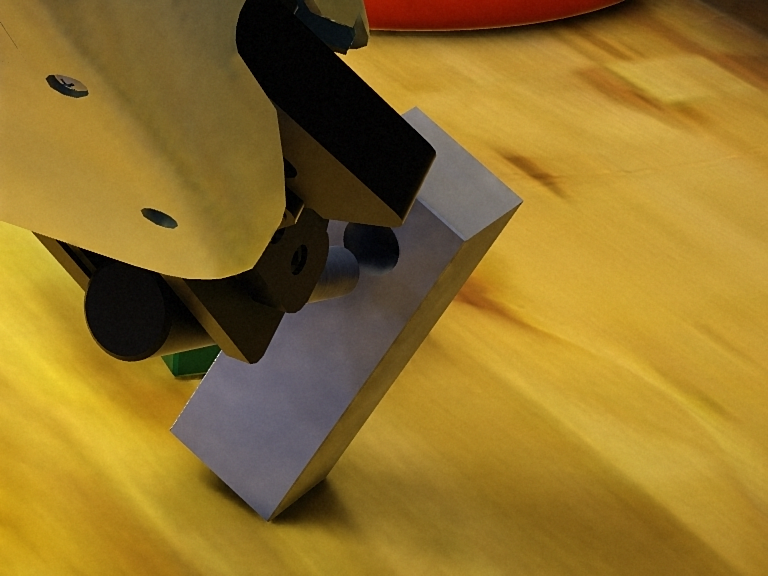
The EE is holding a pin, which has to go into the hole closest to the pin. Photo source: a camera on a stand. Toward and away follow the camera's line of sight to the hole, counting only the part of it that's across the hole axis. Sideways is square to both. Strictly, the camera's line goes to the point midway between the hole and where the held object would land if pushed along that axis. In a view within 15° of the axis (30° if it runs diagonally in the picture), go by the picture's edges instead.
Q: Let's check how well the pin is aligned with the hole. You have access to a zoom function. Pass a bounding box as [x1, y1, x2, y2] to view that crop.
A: [280, 160, 420, 300]
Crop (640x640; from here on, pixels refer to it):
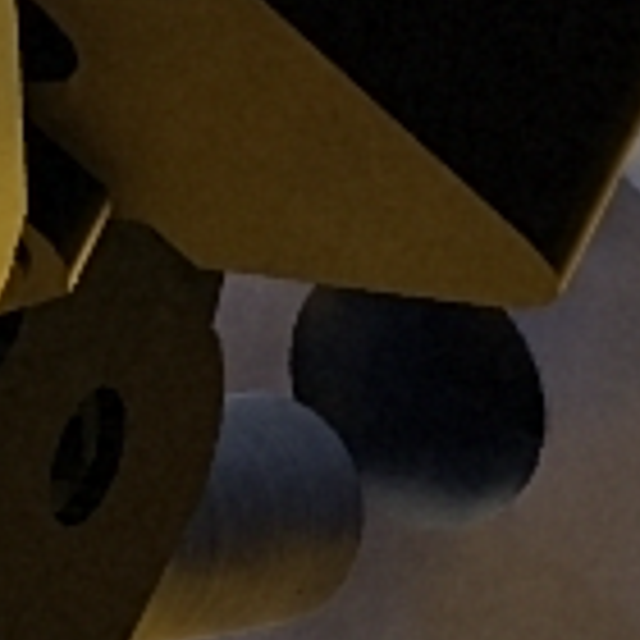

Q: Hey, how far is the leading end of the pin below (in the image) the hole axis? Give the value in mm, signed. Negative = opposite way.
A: 0.8

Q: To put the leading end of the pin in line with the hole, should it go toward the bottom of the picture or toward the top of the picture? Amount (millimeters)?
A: up, 0.8 mm

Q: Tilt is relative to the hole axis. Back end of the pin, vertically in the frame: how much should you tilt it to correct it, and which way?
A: 11°, down

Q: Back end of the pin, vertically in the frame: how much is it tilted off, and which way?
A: 11°, up

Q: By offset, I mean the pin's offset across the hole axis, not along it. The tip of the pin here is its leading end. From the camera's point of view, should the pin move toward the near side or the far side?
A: Toward the near side.

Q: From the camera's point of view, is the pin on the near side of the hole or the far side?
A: The far side.

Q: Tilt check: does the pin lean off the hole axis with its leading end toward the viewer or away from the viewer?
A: away

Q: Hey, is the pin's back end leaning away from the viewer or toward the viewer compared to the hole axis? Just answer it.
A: toward
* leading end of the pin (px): x=277, y=506
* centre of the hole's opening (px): x=416, y=390
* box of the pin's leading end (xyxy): [175, 389, 379, 622]
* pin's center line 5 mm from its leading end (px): x=220, y=516
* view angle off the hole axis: 37 degrees
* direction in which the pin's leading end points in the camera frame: [0.46, -0.09, 0.88]
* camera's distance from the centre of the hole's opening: 49.6 cm
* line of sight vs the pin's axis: 29 degrees
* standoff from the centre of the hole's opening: 8.0 mm
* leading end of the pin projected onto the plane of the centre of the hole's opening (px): x=371, y=443
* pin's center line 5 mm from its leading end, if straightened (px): x=216, y=546
